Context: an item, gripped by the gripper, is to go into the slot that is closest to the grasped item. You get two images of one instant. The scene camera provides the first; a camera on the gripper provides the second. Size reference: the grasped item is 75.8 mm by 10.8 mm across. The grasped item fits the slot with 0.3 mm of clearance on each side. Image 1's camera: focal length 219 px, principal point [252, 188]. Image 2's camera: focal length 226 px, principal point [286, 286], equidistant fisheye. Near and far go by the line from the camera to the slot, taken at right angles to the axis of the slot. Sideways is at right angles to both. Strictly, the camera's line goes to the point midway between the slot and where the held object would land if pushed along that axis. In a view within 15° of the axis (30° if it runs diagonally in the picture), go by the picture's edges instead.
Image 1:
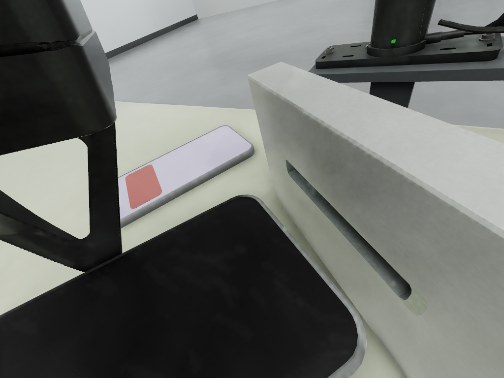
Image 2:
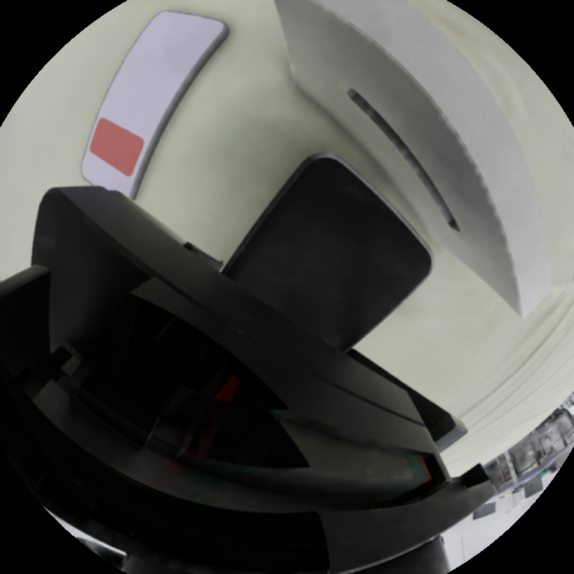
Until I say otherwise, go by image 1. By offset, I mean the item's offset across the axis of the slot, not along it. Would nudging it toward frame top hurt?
No

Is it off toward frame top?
No

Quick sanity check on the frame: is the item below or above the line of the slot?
Below

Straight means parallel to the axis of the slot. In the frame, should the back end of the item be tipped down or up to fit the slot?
up

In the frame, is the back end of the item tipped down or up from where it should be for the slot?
down

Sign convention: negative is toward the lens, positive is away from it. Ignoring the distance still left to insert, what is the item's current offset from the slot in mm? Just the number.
-3.9

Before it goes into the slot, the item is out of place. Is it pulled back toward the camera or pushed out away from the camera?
Pulled back

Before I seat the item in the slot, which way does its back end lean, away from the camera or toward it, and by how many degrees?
Toward the camera, by 6 degrees.
